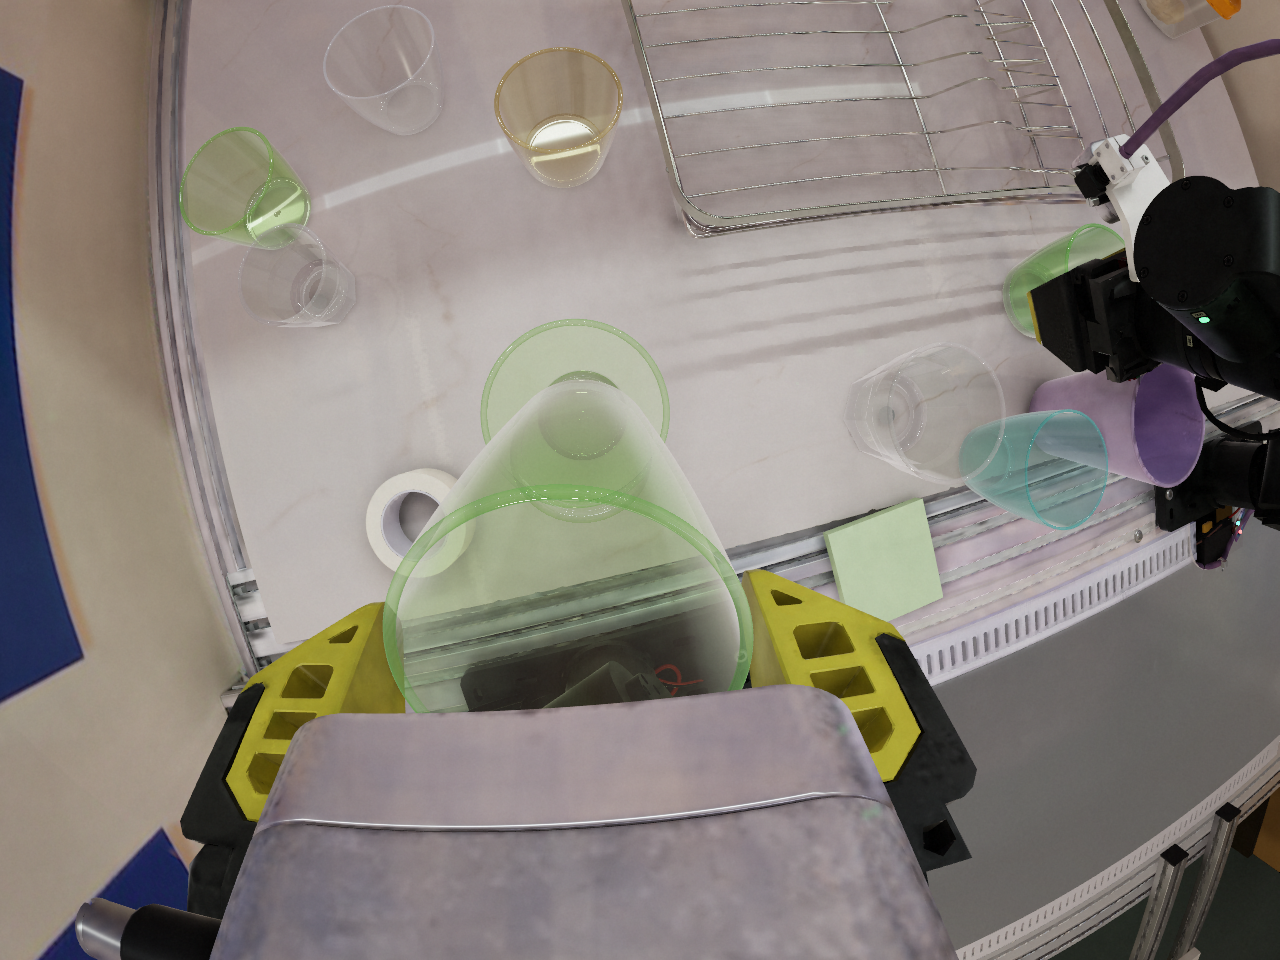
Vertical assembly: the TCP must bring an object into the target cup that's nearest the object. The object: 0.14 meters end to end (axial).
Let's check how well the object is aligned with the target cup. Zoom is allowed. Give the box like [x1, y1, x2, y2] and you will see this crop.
[120, 120, 790, 790]
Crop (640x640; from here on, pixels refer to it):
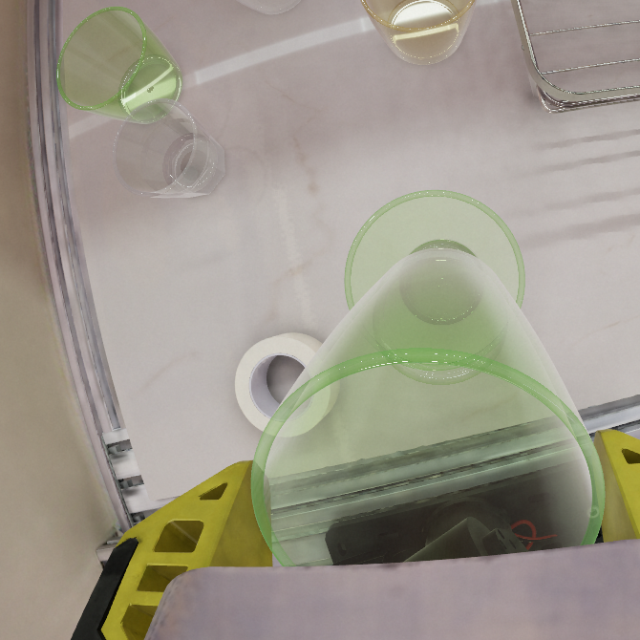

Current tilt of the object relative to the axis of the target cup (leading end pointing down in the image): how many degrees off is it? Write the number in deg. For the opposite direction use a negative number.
-17

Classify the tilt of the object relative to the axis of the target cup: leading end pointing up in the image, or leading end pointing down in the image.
up

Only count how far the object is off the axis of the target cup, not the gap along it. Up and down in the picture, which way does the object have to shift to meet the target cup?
Up

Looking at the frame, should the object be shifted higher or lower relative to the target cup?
Higher

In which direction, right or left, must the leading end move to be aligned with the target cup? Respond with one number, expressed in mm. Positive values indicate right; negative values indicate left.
-3

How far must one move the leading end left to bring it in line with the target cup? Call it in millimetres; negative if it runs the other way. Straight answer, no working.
+3
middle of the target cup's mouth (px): (434,280)
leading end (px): (440,314)
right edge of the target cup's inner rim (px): (520,280)
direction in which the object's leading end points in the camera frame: [-0.06, -0.38, 0.92]

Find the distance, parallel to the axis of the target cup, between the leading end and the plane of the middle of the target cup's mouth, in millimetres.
Can't tell exactly when looking along the axis: roughly 2 to 31 mm. A look from the side would help.
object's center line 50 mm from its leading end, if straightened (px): (436,320)
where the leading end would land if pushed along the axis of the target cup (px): (441,313)
